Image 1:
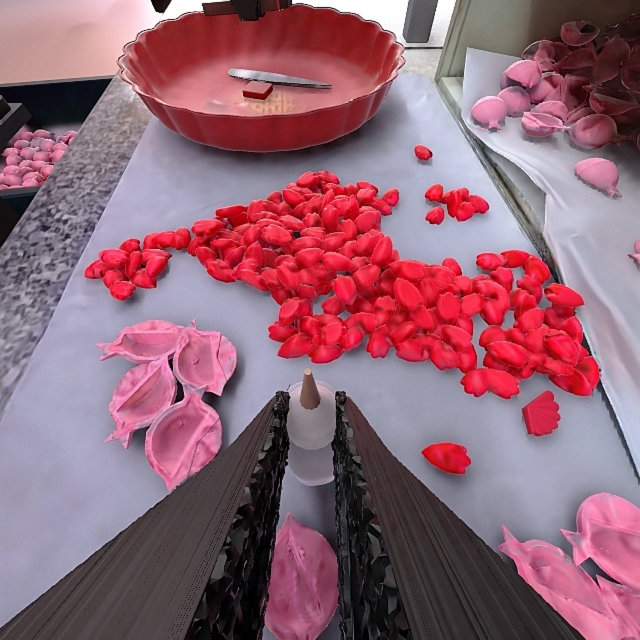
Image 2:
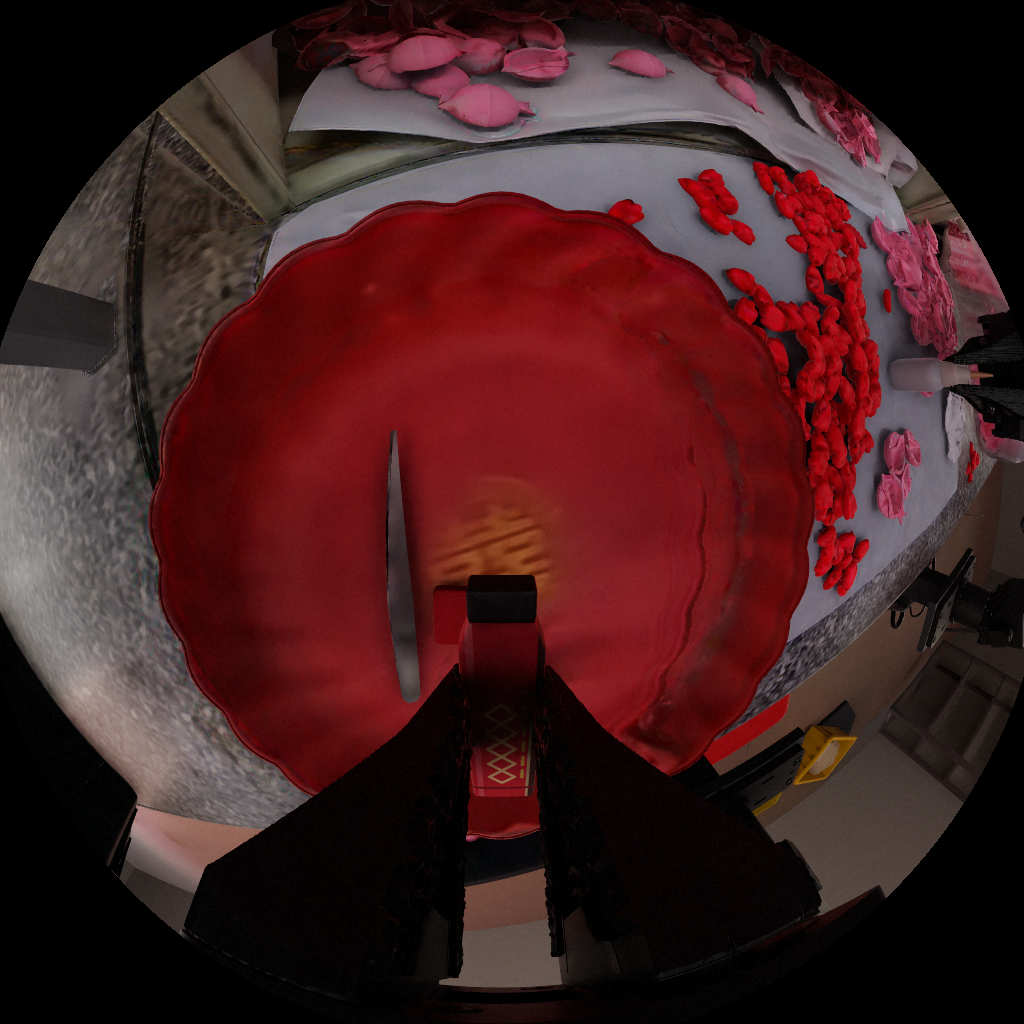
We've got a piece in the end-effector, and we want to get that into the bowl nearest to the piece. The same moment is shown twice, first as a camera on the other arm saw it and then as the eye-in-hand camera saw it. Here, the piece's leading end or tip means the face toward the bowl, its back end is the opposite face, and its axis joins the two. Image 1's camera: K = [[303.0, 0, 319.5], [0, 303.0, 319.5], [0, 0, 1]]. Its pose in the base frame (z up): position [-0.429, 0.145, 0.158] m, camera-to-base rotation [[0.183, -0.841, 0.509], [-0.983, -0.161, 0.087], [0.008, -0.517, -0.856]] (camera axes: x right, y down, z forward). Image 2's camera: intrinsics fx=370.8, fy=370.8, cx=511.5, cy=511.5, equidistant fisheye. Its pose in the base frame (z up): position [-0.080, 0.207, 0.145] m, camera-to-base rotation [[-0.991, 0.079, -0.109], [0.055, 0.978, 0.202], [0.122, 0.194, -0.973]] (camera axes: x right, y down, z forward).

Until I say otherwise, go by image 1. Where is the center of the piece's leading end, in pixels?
x=248, y=12
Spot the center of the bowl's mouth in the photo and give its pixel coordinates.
x=265, y=47
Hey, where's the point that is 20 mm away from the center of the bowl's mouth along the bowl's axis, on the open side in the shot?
x=261, y=17
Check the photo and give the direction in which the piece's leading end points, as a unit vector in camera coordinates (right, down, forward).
[0.08, 0.61, 0.78]
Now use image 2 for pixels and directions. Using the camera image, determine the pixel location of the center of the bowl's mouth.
x=505, y=620
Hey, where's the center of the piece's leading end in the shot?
x=502, y=701
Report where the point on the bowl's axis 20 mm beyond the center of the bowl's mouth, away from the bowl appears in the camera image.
x=514, y=657
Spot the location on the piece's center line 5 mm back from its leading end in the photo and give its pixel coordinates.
x=502, y=715
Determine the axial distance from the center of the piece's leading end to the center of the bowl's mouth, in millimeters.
21.6
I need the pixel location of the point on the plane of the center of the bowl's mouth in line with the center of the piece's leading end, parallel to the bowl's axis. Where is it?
x=495, y=656
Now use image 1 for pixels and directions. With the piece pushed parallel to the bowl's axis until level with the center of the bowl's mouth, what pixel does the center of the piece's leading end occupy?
x=253, y=44
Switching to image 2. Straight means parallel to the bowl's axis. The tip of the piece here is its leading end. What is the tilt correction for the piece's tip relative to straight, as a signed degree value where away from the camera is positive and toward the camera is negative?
+5.6°
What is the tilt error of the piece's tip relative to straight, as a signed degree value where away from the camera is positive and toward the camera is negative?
-5.6°
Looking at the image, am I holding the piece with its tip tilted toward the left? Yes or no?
No
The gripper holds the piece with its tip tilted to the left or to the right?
The tip is tilted to the right.
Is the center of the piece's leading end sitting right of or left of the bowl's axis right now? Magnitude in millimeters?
5.0 mm left
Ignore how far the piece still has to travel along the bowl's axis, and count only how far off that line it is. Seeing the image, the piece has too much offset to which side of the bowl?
The left
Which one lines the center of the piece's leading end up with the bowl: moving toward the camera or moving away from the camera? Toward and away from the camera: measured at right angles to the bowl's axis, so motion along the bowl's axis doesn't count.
Toward
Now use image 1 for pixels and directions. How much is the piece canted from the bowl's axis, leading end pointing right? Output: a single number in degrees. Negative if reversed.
3.8
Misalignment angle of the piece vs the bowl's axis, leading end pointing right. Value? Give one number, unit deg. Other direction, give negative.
3.8
